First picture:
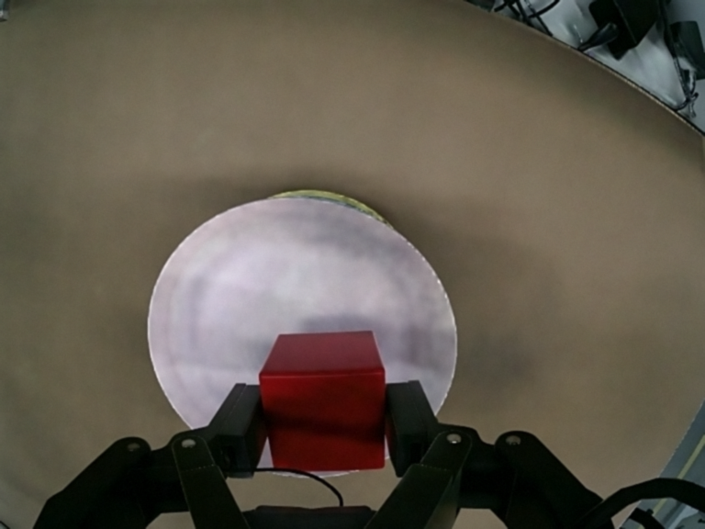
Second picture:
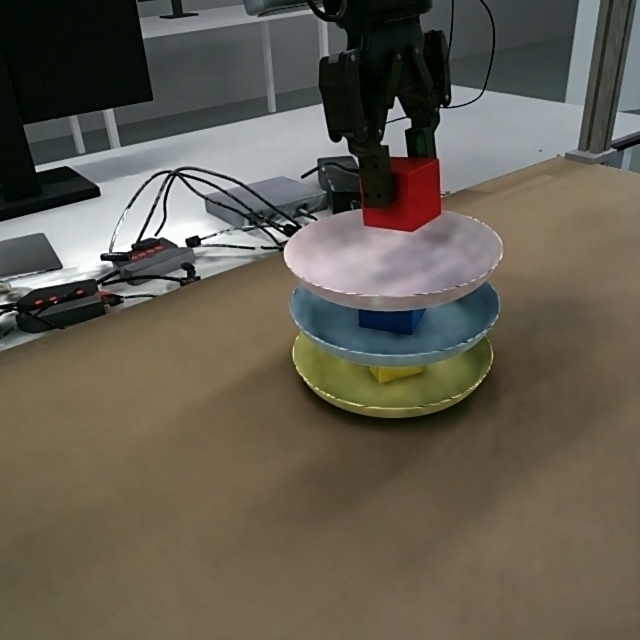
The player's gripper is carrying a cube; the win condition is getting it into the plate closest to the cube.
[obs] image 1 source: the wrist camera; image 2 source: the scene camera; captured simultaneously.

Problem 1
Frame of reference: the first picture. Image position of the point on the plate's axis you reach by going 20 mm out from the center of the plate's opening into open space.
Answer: [290, 380]
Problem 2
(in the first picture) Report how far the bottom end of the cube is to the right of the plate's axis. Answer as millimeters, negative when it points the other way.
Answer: 19
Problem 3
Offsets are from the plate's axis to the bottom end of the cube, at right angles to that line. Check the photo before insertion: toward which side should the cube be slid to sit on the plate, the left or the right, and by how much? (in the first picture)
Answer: The left, 19 mm
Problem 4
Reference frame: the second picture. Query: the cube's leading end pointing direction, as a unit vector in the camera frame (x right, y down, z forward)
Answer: [0.12, 0.89, 0.44]
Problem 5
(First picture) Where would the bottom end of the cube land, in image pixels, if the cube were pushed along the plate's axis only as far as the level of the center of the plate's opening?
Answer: [328, 361]
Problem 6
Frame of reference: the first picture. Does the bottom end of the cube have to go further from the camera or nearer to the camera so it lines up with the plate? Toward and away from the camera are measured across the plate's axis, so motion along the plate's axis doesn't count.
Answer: further
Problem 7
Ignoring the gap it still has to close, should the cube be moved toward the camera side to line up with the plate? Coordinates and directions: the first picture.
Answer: No
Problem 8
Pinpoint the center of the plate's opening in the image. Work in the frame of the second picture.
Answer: [390, 245]
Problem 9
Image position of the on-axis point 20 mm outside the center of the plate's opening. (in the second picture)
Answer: [390, 224]
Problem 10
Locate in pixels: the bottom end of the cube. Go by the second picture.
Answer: [402, 221]
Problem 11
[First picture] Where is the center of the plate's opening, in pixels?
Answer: [294, 362]
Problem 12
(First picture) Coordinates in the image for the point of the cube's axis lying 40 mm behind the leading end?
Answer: [325, 414]
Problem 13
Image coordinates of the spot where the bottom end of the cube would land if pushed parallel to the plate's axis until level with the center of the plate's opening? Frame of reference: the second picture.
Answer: [402, 238]
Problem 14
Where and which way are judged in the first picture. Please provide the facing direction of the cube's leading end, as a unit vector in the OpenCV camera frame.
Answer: [-0.04, -0.13, 0.99]
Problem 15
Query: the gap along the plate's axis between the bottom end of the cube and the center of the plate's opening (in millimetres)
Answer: 16 mm
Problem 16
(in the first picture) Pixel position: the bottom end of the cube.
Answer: [327, 375]
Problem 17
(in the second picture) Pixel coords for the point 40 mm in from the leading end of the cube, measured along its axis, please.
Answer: [399, 175]
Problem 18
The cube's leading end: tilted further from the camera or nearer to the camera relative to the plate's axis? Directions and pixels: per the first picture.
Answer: further
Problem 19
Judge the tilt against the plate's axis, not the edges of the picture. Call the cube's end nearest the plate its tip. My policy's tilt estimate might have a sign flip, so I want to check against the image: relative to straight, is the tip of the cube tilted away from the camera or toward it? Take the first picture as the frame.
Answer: The tip is tilted away from the camera.
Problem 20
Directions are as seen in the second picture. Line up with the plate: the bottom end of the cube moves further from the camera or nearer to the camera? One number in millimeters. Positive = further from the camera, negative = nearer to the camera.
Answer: -16
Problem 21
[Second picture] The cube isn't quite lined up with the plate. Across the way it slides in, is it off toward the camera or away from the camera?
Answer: away
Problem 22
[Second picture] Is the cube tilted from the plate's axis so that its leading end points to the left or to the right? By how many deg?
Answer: right, 5°
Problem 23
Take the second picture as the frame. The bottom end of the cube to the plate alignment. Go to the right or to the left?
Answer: left
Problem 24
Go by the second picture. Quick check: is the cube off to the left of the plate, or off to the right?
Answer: It's off to the right.
